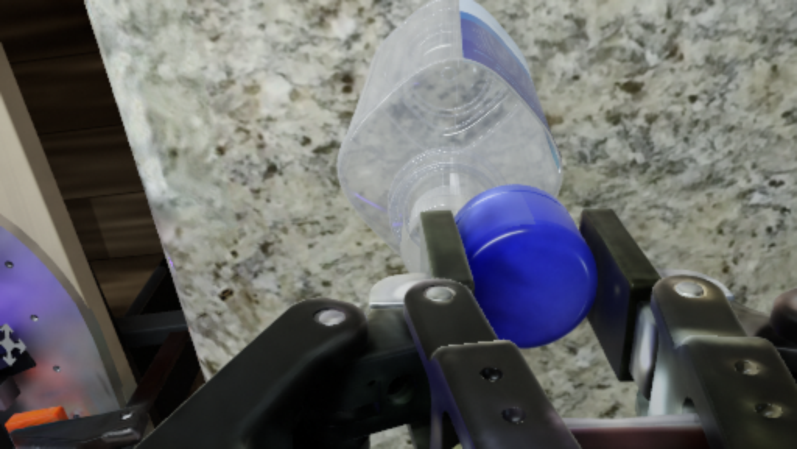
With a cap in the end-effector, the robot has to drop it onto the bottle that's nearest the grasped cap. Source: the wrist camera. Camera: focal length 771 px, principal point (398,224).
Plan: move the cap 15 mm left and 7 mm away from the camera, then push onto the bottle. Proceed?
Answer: Not yet. Tilt the cap's back end 6° left and 3° away from the camera, pivoting on its leading end. Then make that move, and push it straight on.
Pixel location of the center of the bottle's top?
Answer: (449,248)
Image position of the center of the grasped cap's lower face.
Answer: (510,245)
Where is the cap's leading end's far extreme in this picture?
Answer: (513,303)
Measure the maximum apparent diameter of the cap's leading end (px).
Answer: 133
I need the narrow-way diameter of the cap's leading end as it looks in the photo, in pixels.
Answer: 118
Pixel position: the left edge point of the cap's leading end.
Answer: (444,253)
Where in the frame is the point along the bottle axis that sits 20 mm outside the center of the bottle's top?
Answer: (449,288)
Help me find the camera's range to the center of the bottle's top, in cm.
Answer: 19.8 cm
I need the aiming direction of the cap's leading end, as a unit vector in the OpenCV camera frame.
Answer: [-0.04, -0.39, 0.92]
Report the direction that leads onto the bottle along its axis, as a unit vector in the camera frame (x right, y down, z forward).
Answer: [0.06, -0.44, 0.90]
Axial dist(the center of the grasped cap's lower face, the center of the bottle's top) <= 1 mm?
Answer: no
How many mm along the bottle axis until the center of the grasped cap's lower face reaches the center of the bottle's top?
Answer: 14 mm
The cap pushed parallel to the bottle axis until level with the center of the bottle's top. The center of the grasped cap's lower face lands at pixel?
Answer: (505,218)
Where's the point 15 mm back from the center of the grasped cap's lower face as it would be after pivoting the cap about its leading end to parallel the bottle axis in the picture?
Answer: (515,277)
